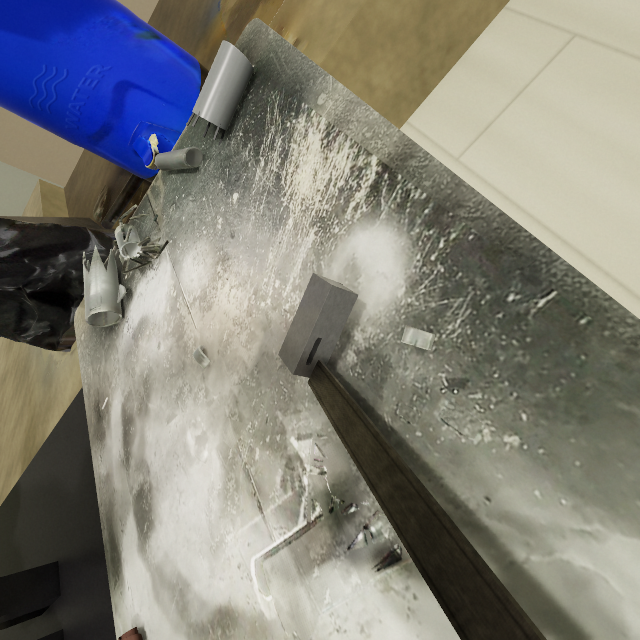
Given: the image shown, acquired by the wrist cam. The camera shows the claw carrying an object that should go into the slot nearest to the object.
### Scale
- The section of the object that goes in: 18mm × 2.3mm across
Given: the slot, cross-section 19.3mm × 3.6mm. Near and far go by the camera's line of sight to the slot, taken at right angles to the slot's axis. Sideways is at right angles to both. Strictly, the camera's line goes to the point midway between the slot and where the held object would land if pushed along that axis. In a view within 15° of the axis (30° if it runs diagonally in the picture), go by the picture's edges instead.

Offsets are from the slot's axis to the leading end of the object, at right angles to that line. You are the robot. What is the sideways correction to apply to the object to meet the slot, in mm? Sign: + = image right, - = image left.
+8.0 mm

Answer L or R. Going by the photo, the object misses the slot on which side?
L

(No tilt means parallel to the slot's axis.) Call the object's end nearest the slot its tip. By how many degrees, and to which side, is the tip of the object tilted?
3° to the right

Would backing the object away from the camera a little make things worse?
Yes
